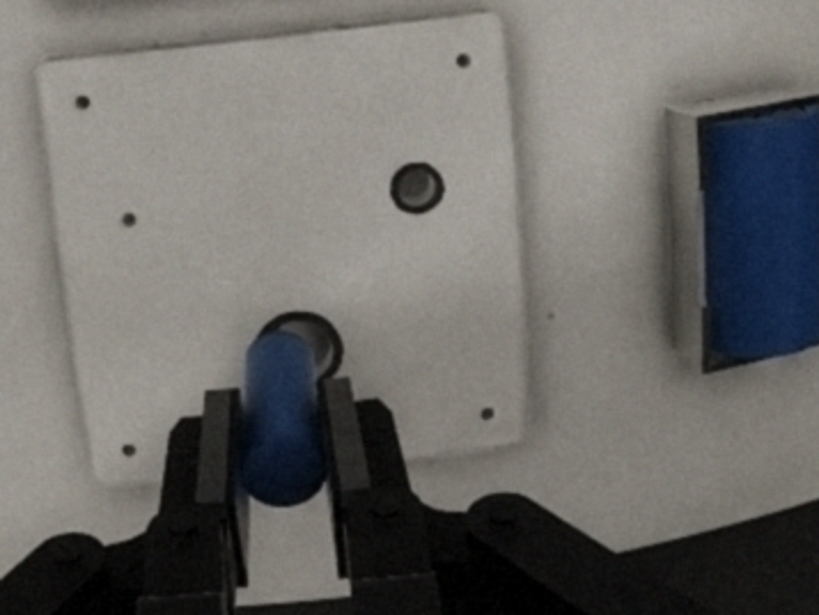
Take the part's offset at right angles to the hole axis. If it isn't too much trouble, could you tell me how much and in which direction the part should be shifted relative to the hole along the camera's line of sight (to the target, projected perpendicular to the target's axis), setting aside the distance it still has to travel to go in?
3 mm away from the camera

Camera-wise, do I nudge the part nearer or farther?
farther

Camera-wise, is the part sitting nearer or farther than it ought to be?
nearer

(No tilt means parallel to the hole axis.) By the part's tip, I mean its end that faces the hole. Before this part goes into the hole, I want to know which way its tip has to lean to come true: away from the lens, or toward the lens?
Away from the lens

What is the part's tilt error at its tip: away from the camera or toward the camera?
The tip is off by 4° toward the camera.

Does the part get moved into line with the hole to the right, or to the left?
right
